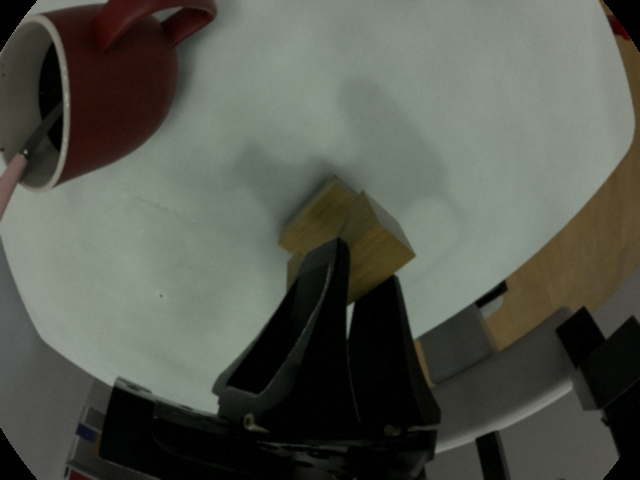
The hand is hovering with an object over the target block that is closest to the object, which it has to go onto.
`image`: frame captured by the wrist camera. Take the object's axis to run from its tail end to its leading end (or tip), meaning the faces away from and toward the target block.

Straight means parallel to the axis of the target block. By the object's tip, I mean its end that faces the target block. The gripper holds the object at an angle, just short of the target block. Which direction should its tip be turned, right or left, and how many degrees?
Right, 4 degrees
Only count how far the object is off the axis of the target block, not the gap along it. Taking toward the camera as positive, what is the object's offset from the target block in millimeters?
6.2 mm
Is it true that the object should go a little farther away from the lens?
Yes
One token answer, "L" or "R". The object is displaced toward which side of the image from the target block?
R
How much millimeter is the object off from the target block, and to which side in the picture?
11.0 mm to the right
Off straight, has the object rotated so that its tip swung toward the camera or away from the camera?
Toward the camera
